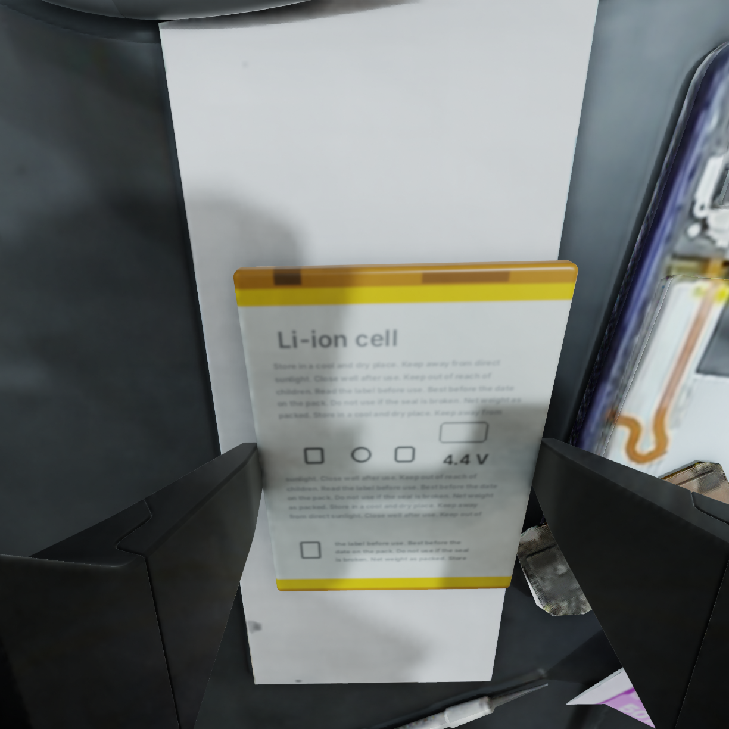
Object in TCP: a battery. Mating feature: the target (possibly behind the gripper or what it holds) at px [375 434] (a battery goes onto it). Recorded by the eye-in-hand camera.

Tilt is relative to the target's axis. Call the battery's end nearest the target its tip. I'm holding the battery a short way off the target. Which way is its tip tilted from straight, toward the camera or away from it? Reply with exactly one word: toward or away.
toward
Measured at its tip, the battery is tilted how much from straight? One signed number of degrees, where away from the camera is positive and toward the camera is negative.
-5.3°
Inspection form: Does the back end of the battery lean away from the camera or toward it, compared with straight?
The back end leans 5.3° away from the camera.
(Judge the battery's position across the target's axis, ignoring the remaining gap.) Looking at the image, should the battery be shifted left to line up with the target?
Yes
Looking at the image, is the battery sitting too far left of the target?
No
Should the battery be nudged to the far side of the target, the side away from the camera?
Yes
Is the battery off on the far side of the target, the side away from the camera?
No
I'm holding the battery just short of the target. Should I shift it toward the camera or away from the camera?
I should shift it away from the camera.
